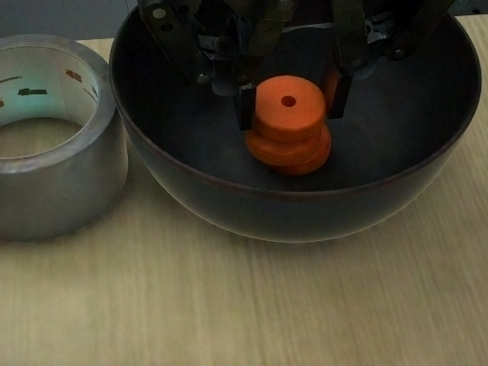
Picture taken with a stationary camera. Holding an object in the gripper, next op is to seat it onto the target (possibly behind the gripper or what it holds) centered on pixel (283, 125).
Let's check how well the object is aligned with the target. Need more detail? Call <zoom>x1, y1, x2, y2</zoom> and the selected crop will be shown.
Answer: <zoom>220, 60, 360, 200</zoom>
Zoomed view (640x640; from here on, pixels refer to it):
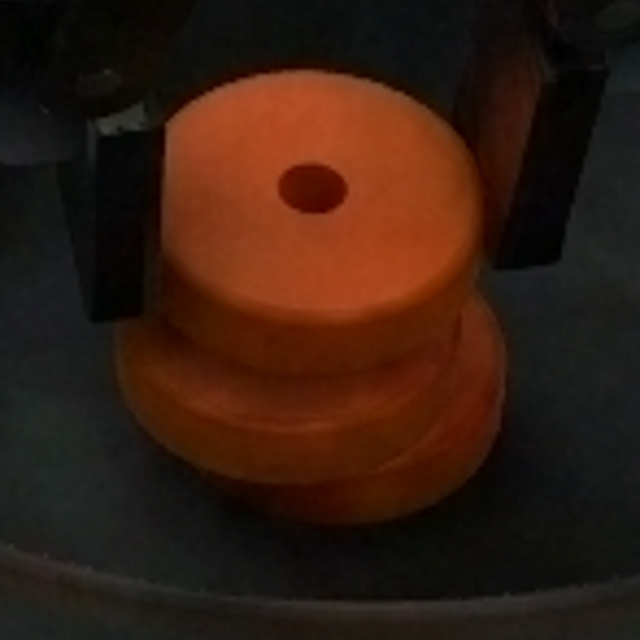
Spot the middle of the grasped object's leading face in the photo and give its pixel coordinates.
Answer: (306, 254)
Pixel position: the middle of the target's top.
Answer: (290, 298)
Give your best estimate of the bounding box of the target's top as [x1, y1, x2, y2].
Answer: [119, 183, 460, 419]
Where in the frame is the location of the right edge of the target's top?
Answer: (461, 308)
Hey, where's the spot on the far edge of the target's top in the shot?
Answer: (296, 182)
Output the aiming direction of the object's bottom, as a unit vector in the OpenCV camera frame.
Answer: [-0.03, 0.63, 0.78]
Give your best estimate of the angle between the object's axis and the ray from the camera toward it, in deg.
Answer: 43 deg
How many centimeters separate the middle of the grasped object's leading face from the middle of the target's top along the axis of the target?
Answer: 0.4 cm
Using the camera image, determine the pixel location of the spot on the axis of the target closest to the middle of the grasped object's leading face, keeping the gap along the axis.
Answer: (291, 273)
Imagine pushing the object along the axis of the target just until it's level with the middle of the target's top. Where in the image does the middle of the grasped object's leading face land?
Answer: (305, 278)
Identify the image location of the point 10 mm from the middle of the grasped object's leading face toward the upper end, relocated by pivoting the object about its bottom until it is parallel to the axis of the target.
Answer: (310, 185)
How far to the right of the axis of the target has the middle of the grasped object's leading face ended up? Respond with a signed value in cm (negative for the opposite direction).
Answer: +0.2
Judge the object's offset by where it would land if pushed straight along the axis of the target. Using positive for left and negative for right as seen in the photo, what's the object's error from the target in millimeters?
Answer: -2 mm
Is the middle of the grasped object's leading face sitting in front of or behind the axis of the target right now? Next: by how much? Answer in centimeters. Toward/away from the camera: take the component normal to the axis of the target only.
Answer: Behind, 0.3 cm
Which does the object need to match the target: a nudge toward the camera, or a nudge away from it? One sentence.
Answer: It needs a nudge toward the camera.
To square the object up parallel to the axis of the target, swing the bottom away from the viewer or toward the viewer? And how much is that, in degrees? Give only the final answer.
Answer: Toward, 4 deg
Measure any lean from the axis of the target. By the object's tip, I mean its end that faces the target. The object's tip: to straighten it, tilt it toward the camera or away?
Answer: Toward, by 4°.
